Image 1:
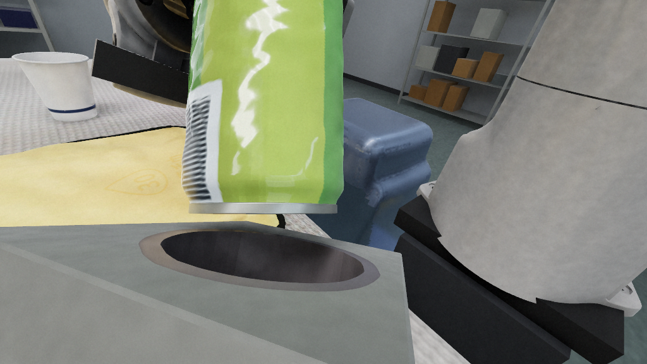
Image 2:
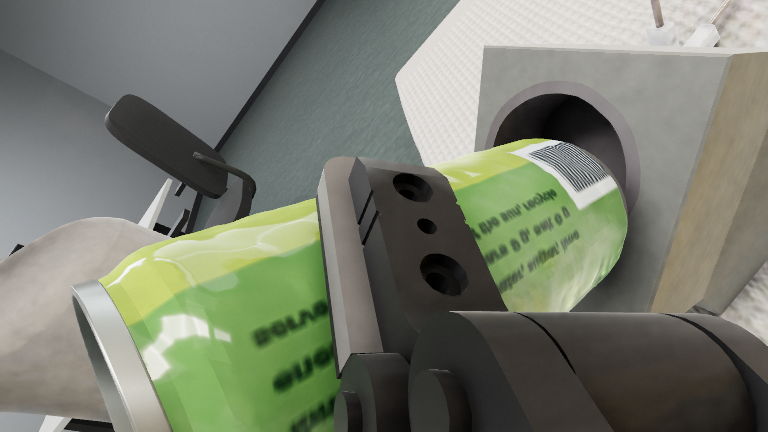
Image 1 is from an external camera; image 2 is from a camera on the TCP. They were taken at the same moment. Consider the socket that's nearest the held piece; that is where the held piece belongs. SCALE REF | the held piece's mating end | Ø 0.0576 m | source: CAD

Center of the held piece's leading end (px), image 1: (267, 213)
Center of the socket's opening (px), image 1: (270, 249)
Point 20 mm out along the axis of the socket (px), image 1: (282, 186)
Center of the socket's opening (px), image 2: (548, 170)
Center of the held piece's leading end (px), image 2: (550, 211)
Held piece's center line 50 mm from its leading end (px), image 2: (472, 255)
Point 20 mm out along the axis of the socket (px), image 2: (515, 180)
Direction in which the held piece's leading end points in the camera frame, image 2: [0.72, -0.26, 0.65]
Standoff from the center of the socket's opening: 9.9 mm
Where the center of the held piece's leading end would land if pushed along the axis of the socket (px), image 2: (566, 205)
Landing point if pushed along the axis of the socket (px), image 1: (262, 239)
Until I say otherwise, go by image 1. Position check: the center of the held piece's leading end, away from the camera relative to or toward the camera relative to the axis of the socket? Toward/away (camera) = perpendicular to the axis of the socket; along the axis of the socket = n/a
Away
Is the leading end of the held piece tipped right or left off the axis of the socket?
Right
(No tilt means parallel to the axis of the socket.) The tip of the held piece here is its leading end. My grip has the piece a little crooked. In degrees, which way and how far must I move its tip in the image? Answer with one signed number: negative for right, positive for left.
9°
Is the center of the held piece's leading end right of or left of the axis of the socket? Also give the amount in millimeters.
Left, 3.3 mm
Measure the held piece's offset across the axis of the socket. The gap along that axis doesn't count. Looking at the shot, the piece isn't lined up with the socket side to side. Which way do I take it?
Right
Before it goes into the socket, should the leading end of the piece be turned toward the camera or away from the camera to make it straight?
away
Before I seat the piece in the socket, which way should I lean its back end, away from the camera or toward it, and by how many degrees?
Toward the camera, by 3 degrees.
